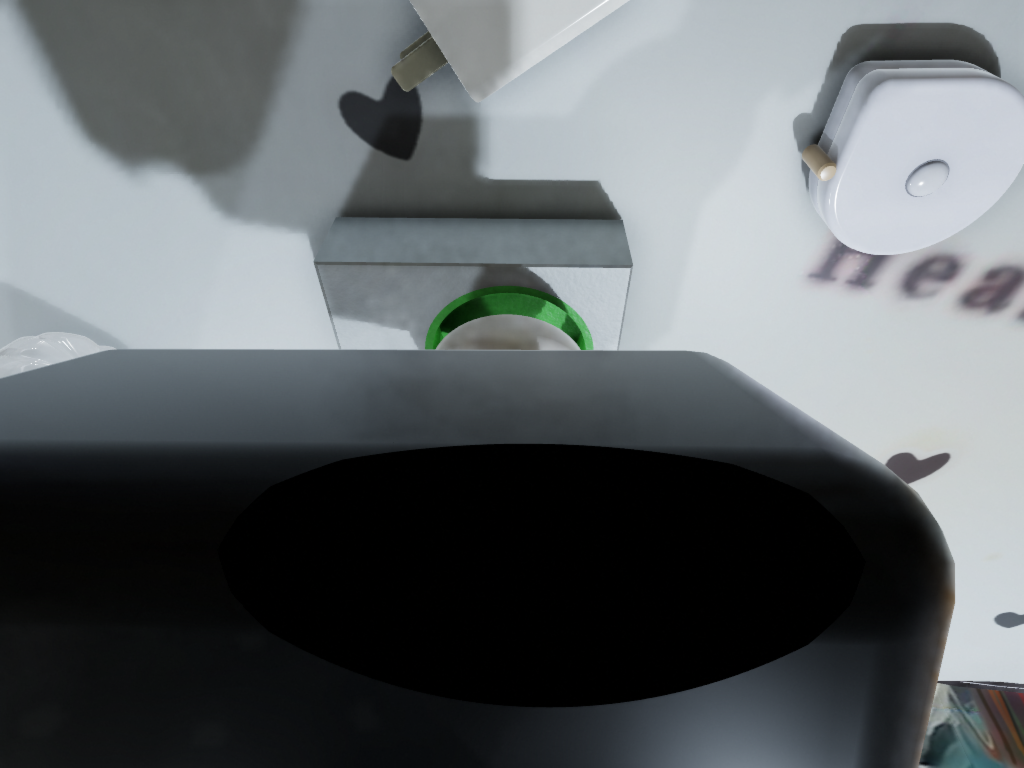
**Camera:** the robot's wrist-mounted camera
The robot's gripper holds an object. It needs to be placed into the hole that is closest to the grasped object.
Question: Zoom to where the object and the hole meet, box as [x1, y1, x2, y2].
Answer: [400, 220, 730, 550]
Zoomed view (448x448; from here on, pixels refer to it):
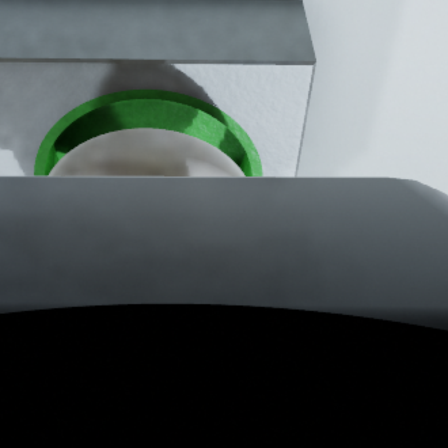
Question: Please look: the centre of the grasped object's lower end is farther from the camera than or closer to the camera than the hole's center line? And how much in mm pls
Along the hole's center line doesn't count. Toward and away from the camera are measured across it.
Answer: 3 mm closer
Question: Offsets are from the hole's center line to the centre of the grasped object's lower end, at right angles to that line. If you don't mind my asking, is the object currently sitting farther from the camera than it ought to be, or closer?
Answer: closer
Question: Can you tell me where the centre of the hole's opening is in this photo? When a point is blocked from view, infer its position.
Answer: (148, 184)
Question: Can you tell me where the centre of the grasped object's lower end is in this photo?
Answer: (147, 213)
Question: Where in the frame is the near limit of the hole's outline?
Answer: (151, 99)
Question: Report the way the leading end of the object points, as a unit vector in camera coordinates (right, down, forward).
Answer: [0.03, -0.69, 0.72]
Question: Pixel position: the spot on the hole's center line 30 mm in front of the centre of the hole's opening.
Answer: (144, 274)
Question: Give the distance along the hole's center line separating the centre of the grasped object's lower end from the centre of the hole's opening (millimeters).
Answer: 14
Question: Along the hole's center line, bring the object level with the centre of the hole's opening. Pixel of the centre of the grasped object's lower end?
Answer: (149, 174)
